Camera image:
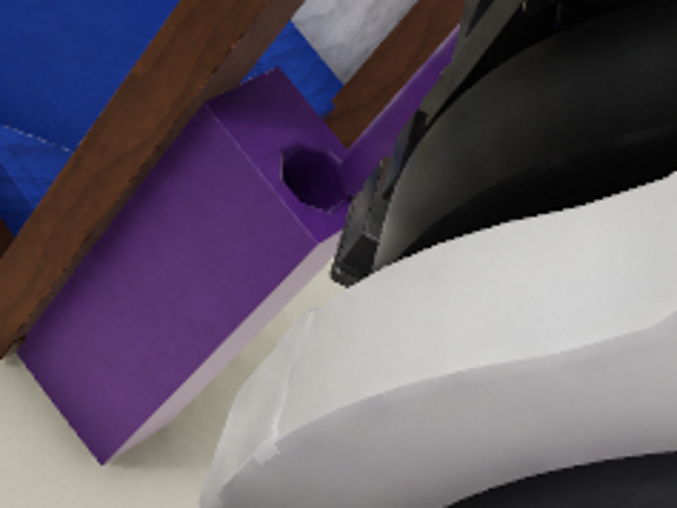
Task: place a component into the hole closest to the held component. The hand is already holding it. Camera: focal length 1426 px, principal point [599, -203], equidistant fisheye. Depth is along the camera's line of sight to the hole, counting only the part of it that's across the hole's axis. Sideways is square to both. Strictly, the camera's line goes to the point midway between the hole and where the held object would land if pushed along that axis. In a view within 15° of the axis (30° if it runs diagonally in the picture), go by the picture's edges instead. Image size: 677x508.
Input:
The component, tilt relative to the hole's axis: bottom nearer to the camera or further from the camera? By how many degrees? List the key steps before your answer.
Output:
If it were straight, the component would be seen about 48° from end-on
It's seen about 35° from end-on
Its upper end leans 48 - 35 = 13° nearer to the camera, so its bottom points further from the camera
Final answer: Further, 13°
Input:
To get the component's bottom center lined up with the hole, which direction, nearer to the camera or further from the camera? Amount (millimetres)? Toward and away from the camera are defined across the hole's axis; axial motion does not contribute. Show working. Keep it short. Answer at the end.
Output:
Bottom at [359, 181], hole at [316, 175]
Gap along the axis ≈ 2.8 mm
Pushed straight in, it lands at [350, 190]
Its miss has a component of 11.5 px further from the camera
Scale that way ≈ 4.09 px/mm
Offset = 11.5 / 4.09 = 2.8 mm
Final answer: Nearer, 2.8 mm
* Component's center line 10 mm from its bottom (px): [383, 155]
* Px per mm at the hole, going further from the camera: 4.1
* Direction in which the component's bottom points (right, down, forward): [-0.51, 0.61, 0.60]
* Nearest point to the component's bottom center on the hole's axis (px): [325, 165]
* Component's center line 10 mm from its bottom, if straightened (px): [390, 147]
